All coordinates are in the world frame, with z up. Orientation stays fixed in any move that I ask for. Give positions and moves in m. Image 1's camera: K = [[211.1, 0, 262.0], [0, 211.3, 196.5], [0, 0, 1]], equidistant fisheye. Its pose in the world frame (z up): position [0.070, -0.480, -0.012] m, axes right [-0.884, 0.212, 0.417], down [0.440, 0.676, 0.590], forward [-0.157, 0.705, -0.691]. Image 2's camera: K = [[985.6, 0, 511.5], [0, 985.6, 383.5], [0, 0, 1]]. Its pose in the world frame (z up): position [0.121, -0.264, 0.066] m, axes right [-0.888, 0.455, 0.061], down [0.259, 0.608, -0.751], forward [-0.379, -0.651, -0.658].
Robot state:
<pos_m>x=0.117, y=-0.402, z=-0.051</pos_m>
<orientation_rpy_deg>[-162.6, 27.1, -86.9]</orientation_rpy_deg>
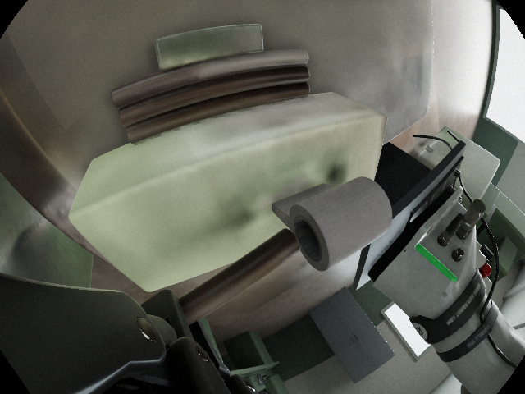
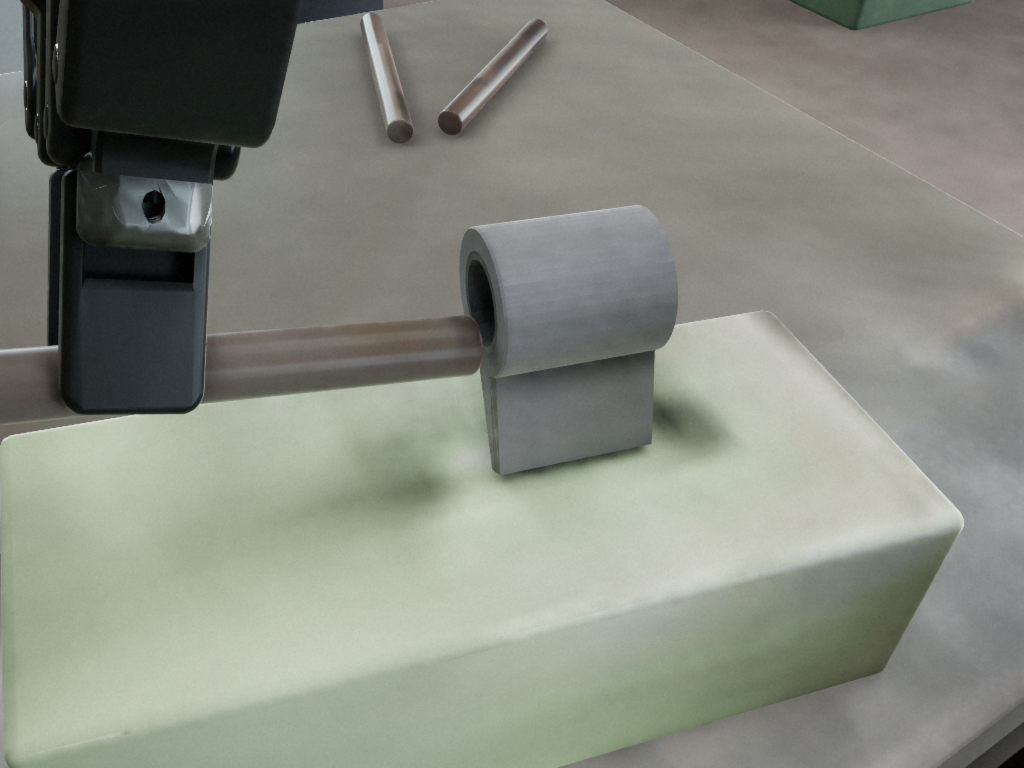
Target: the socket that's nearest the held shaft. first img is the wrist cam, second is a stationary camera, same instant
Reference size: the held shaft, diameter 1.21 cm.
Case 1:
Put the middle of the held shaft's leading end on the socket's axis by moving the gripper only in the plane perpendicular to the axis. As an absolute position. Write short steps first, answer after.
Now at x=0.117, y=-0.402, z=-0.051
Move by x=-0.001, y=-0.005, z=0.006
x: 0.117 - 0.001 = 0.116
y: -0.402 - 0.005 = -0.407
z: -0.051 + 0.006 = -0.045
=> x=0.116, y=-0.407, z=-0.045
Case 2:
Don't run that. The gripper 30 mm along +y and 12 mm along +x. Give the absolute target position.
x=0.129, y=-0.372, z=-0.051
